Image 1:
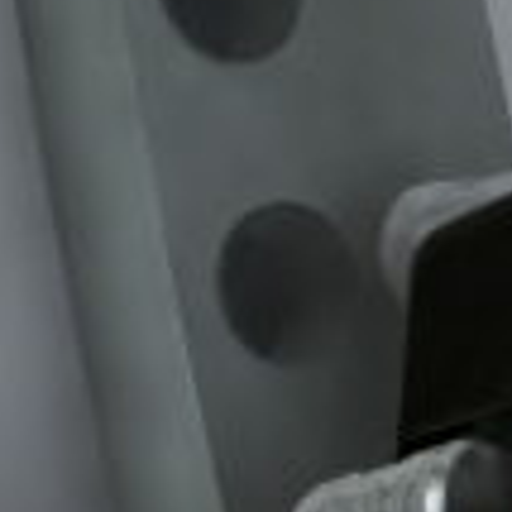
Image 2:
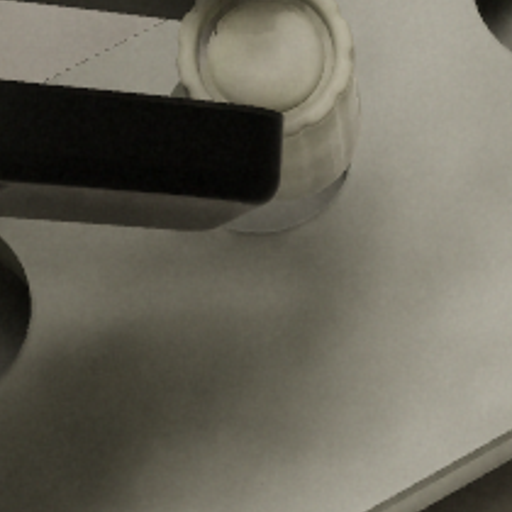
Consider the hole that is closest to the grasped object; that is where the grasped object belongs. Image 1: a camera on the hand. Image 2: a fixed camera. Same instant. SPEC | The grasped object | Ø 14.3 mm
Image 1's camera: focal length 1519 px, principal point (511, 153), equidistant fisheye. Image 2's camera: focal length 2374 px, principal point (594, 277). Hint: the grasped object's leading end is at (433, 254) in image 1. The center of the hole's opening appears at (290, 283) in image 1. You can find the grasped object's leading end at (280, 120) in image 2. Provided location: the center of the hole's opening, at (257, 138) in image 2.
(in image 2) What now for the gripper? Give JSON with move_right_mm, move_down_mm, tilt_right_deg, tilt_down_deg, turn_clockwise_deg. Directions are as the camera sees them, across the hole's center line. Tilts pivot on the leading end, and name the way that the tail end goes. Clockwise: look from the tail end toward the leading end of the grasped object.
{"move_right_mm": -1.9, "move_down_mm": -4.1, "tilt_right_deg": 3, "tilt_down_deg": -5, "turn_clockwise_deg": 0}
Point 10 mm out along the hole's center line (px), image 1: (338, 271)
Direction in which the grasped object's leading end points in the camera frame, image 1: [-0.68, 0.11, 0.73]
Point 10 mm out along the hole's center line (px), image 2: (258, 109)
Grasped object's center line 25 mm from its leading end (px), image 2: (266, 59)
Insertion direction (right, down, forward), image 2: [-0.15, 0.21, 0.97]
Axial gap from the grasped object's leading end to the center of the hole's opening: 20.9 mm
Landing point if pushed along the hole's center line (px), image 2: (276, 180)
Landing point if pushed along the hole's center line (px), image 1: (325, 281)
